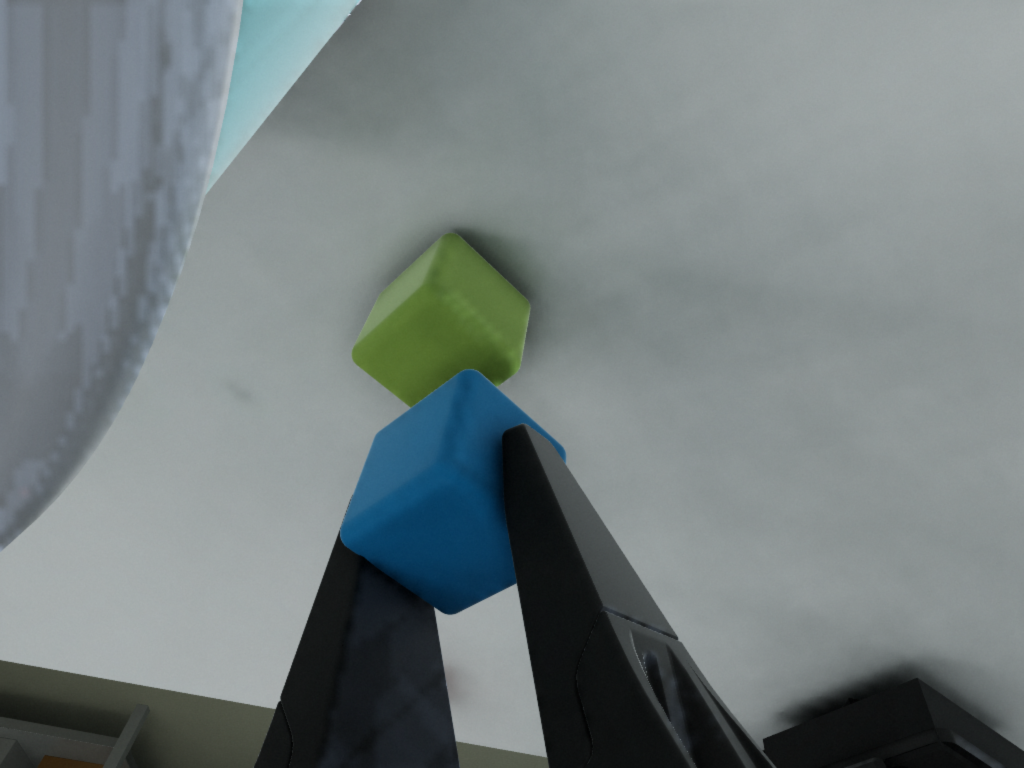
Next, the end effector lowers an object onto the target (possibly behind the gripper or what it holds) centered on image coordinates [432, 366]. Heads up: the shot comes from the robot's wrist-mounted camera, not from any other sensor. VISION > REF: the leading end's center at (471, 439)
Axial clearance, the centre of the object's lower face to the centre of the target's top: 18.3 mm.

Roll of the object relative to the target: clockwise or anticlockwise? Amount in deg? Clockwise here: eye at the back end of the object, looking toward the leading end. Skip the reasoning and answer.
1.6° clockwise
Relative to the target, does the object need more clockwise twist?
No.
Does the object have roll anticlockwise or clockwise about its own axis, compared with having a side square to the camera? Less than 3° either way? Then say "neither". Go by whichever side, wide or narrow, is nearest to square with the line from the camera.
clockwise
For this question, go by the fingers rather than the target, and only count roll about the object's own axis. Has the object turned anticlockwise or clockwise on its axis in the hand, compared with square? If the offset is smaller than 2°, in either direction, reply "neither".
anticlockwise
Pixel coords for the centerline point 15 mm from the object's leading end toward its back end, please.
(458, 500)
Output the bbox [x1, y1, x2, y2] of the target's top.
[346, 289, 521, 433]
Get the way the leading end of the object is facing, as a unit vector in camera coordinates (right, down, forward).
[0.10, -0.61, 0.79]
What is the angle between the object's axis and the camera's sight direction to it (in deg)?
42.9
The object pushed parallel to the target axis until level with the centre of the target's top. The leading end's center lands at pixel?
(485, 378)
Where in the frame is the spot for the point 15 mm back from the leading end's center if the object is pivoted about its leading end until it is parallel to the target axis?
(457, 499)
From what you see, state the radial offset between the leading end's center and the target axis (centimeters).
1.08
